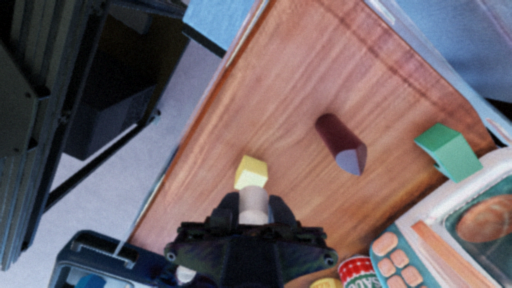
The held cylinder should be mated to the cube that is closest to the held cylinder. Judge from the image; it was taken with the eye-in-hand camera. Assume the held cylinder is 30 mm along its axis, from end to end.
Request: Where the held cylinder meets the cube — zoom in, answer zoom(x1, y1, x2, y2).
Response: zoom(170, 120, 290, 240)
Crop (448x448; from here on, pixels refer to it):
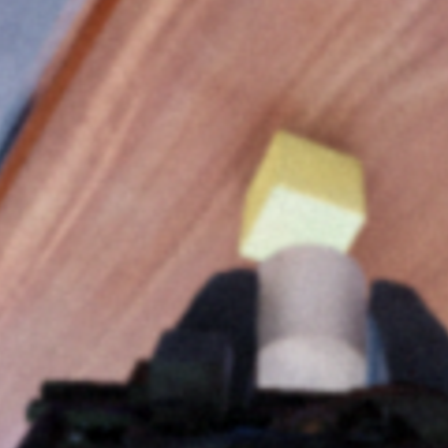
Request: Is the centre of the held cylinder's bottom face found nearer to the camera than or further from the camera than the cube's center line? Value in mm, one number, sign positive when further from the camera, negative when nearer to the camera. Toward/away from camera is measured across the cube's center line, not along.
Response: -9
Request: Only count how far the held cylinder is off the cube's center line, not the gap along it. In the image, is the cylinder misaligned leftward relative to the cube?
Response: No
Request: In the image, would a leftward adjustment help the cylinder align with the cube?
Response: Yes
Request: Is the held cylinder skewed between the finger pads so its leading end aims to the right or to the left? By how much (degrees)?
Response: left, 1 deg
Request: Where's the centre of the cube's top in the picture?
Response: (301, 236)
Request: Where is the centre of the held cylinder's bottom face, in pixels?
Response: (309, 286)
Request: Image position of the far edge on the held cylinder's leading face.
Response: (308, 327)
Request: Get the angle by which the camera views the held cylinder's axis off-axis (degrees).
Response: 43 deg
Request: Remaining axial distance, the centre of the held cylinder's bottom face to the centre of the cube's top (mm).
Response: 32 mm
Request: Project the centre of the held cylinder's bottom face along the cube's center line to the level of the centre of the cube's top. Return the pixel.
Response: (310, 210)
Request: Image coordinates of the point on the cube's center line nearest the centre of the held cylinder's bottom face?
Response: (299, 313)
